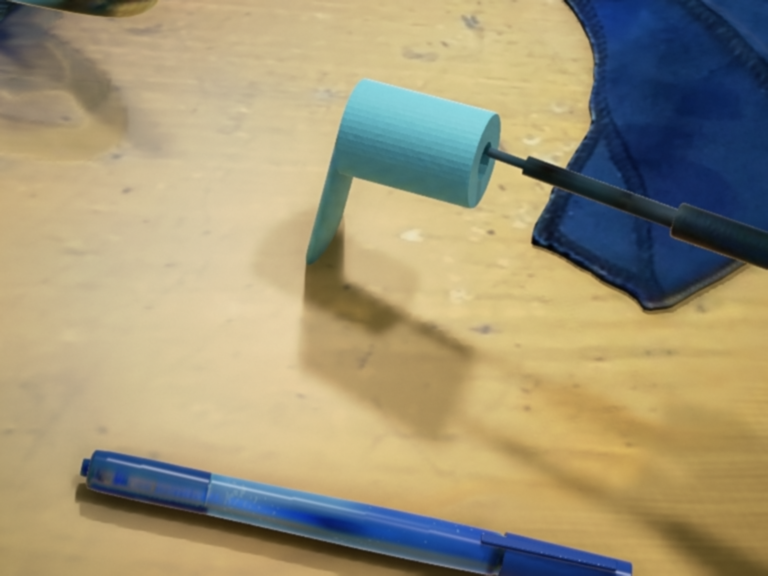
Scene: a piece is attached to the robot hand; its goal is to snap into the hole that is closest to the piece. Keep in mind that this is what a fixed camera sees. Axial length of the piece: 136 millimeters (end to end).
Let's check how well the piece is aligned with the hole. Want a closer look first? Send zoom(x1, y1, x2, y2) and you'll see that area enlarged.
zoom(460, 40, 640, 220)
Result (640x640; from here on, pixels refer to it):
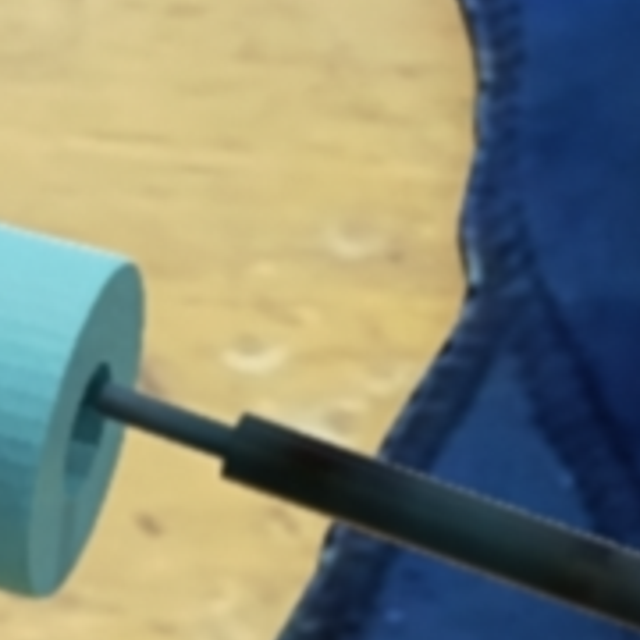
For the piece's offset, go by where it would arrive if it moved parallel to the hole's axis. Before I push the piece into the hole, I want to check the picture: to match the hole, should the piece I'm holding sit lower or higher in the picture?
lower
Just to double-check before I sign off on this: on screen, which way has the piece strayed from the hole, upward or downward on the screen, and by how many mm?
Upward, 2.3 mm
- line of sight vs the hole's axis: 77.2°
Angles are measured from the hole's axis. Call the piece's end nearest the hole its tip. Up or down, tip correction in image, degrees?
Down 4.4°
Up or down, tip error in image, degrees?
Up 4.4°
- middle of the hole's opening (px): [87, 430]
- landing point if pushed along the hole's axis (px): [80, 392]
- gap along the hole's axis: 1.5 mm
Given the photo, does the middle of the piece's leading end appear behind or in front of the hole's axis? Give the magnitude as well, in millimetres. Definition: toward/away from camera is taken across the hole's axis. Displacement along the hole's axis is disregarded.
in front, 4.9 mm
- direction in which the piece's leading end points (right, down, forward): [-0.92, -0.34, 0.19]
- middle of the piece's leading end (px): [102, 398]
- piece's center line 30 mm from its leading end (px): [534, 549]
